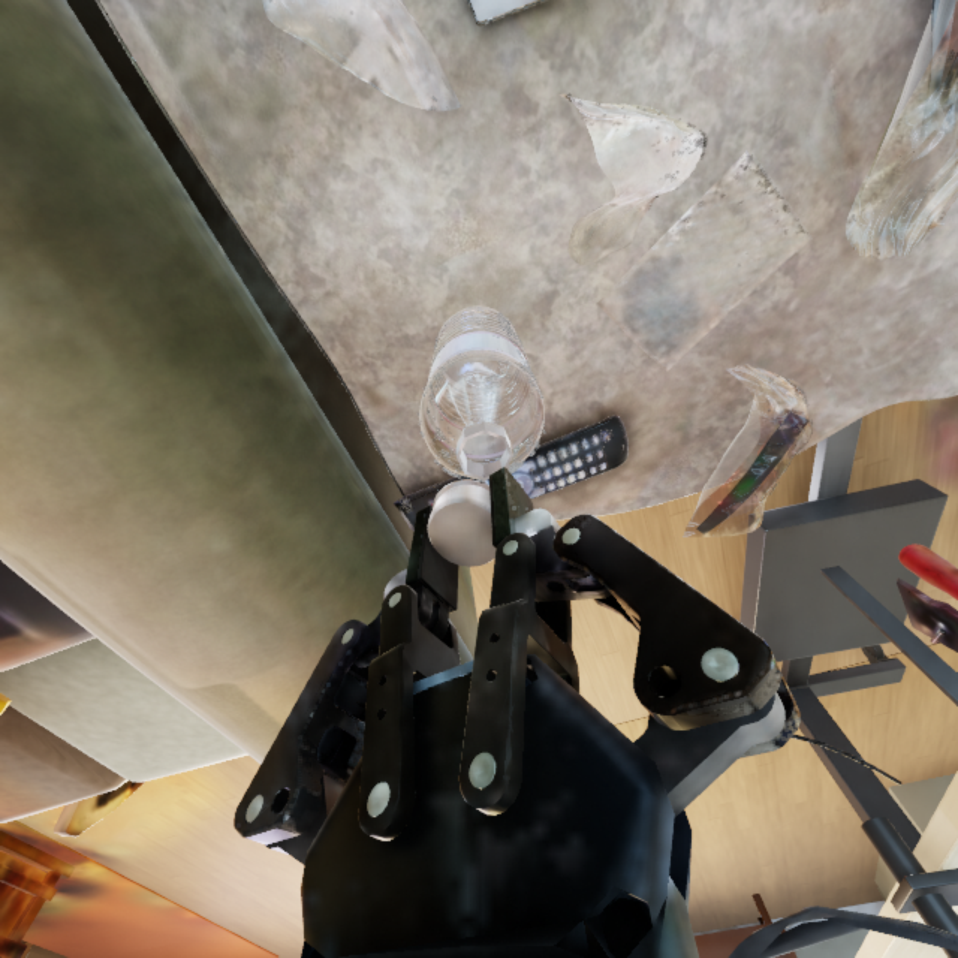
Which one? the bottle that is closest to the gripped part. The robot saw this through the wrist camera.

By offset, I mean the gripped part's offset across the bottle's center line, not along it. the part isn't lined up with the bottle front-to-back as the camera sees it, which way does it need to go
forward, toward the camera
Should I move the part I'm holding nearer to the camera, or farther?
I should move it nearer.
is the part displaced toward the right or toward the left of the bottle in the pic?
toward the left
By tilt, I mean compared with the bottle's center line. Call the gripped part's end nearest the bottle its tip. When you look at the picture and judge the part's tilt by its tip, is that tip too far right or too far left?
The tip is too far right.
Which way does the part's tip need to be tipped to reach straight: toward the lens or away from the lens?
Toward the lens, by 4.9°.
